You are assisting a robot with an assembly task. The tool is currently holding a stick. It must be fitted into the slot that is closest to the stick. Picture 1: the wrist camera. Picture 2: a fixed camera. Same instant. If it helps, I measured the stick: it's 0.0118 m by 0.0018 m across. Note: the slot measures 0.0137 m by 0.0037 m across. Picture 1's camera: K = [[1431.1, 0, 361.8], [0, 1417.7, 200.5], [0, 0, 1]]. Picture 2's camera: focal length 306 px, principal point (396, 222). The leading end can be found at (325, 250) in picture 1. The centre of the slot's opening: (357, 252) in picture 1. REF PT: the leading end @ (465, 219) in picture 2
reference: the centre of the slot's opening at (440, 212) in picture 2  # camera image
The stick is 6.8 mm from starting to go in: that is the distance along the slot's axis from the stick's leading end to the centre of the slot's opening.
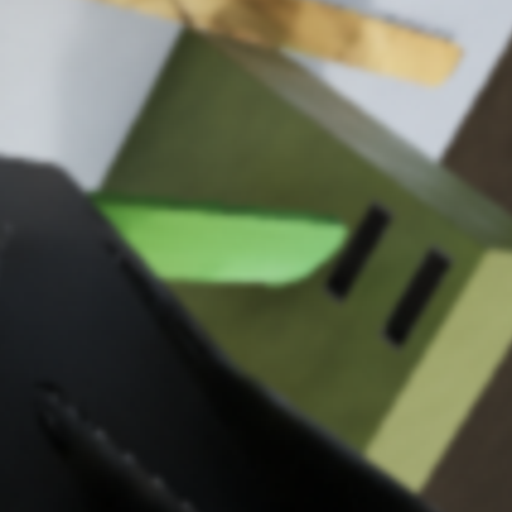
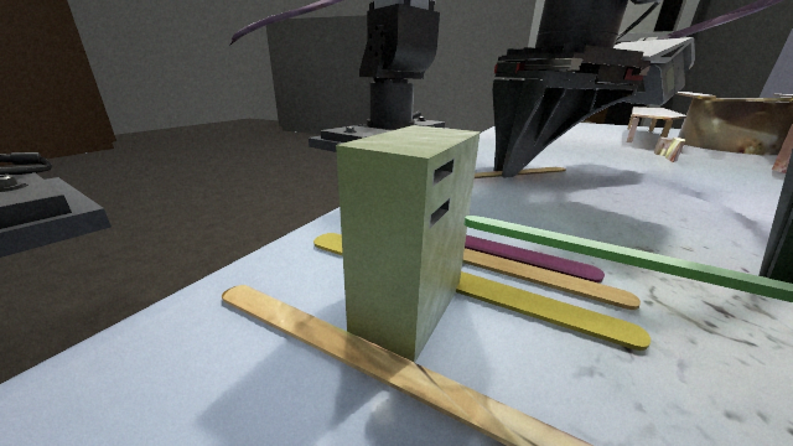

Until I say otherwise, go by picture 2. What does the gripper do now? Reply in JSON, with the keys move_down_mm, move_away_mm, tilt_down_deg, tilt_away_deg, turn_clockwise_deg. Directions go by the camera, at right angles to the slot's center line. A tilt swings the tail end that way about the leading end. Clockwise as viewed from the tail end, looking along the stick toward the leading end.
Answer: {"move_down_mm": -0.4, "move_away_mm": -0.6, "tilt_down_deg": 0, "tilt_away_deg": 2, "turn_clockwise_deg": -16}
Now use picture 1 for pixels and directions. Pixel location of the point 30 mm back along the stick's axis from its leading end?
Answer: (185, 240)
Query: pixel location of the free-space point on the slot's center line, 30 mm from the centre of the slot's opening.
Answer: (222, 246)
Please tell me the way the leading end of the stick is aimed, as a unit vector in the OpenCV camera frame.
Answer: [0.51, 0.07, 0.86]
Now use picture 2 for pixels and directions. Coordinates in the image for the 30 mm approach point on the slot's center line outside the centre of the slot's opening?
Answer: (567, 240)
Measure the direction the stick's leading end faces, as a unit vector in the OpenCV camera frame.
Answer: [-0.87, -0.22, 0.44]
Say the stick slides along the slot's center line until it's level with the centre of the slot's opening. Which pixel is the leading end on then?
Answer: (440, 214)
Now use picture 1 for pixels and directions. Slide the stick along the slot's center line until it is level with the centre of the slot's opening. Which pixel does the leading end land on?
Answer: (353, 252)
